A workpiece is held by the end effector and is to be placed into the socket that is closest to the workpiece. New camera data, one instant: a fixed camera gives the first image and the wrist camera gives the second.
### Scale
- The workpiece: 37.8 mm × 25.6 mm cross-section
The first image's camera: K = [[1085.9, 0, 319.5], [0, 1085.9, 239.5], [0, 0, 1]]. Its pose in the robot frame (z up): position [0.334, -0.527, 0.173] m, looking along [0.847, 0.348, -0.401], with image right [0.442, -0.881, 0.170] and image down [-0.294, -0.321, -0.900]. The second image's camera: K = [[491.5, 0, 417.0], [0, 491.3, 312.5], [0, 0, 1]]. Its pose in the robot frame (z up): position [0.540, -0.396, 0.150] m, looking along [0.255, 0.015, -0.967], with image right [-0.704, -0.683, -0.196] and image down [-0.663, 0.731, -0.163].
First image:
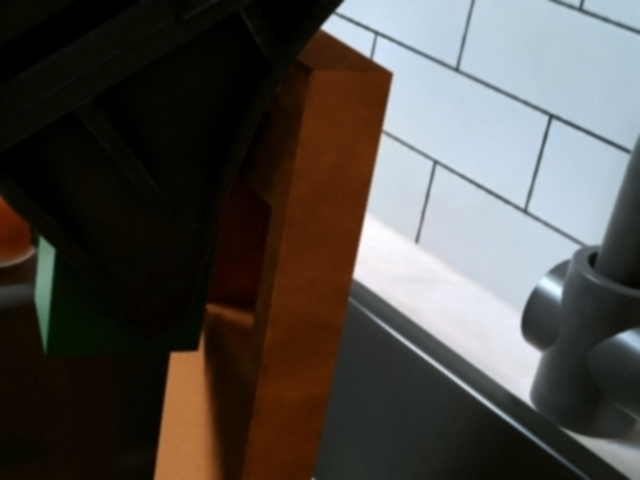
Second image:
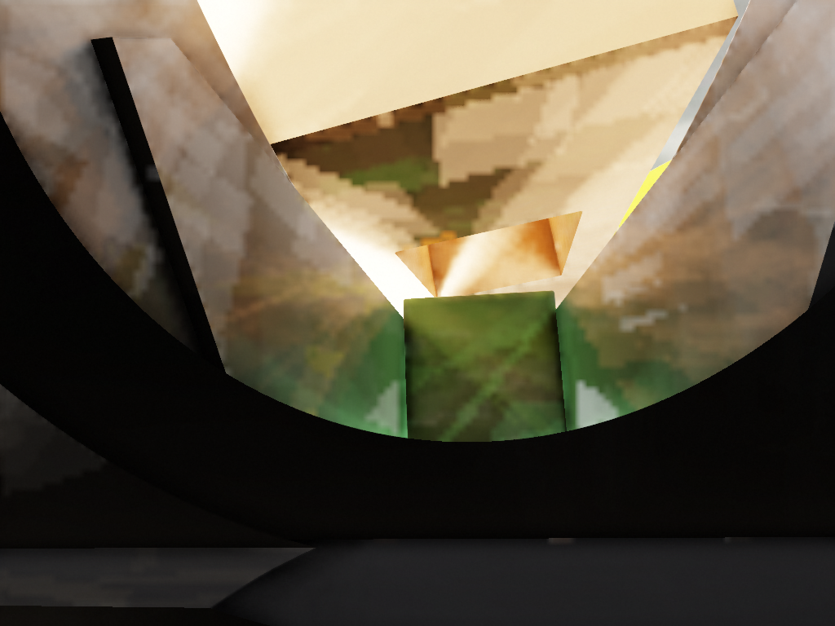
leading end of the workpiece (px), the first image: [197, 263]
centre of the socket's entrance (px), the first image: [235, 259]
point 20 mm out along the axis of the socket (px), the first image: [162, 263]
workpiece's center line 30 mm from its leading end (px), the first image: [80, 264]
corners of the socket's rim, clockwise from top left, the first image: [224, 160], [272, 207], [247, 360], [204, 304]
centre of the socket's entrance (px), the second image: [492, 266]
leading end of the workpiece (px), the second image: [476, 312]
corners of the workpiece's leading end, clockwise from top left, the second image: [402, 298], [555, 289], [529, 322], [423, 328]
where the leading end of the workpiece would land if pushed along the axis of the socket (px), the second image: [469, 275]
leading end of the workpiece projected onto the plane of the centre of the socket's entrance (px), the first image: [226, 262]
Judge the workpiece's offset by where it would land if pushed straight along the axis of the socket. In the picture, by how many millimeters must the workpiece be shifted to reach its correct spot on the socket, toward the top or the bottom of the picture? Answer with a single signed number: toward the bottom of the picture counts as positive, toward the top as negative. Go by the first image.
-0.6 mm
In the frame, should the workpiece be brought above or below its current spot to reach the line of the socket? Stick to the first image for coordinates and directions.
Above
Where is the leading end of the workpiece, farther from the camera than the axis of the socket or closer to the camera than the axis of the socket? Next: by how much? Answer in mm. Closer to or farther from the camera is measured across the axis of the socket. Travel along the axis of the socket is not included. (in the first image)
farther, 6.1 mm
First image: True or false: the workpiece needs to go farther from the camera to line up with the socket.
False
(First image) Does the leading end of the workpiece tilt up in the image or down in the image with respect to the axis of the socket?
down
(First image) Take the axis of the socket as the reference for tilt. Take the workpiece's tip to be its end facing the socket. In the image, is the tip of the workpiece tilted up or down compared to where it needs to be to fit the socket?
down
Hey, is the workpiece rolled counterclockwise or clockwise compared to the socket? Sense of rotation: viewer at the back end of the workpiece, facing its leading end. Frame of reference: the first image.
clockwise
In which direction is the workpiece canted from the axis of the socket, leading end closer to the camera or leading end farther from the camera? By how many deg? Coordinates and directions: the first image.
closer, 6°
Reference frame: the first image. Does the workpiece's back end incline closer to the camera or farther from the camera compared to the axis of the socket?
farther
